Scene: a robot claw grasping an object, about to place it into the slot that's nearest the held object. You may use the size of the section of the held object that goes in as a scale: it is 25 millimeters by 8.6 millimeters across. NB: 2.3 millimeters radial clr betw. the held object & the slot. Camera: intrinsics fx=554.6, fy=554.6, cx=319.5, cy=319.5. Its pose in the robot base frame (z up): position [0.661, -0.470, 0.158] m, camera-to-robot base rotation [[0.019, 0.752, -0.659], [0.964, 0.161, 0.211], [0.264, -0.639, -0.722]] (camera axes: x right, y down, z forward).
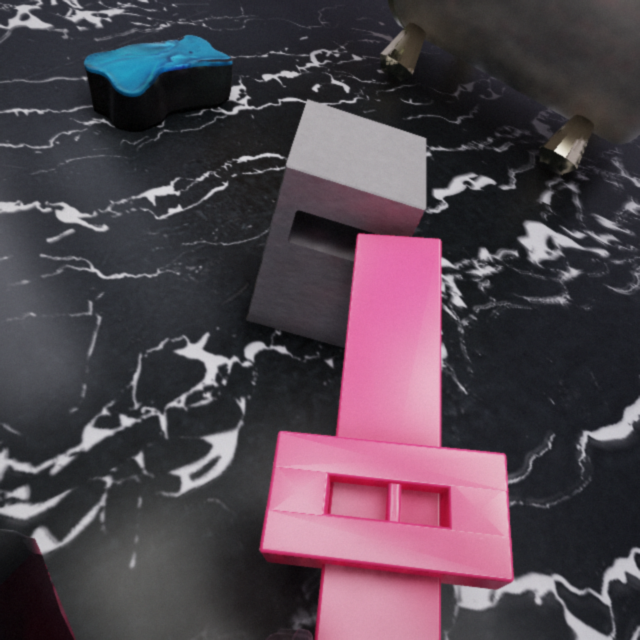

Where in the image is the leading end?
[397, 244]

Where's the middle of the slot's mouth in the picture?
[336, 239]

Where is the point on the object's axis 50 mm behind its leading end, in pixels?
[389, 395]

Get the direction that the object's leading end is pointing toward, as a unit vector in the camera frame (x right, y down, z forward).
[0.12, -0.84, 0.52]

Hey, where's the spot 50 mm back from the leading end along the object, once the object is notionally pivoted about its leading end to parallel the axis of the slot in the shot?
[390, 373]

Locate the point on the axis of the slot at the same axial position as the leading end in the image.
[335, 247]

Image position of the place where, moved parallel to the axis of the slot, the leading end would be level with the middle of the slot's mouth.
[398, 236]

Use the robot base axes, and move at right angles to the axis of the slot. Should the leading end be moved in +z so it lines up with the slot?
no

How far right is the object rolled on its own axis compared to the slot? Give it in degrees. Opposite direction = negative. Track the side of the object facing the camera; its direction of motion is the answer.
-16

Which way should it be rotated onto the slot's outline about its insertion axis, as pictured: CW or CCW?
CW

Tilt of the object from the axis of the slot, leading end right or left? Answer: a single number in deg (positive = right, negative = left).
-1

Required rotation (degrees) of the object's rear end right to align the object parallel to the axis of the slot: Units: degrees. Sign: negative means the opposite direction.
-1

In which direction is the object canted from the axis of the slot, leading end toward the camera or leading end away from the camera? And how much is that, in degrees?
toward, 12 degrees

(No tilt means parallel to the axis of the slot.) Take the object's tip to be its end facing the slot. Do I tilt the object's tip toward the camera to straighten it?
No.

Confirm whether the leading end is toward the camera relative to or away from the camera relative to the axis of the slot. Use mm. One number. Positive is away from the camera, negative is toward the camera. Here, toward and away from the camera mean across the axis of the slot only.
-4

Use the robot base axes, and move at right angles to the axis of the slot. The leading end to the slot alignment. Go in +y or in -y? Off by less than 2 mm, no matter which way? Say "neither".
-y

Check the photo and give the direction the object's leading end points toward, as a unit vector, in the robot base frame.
[-0.98, 0.09, 0.19]

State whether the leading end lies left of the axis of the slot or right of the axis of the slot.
right

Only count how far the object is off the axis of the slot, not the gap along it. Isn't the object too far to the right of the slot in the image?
Yes

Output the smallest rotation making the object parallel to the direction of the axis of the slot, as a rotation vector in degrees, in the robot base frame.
[-2, -11, -4]

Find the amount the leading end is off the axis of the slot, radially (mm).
19 mm
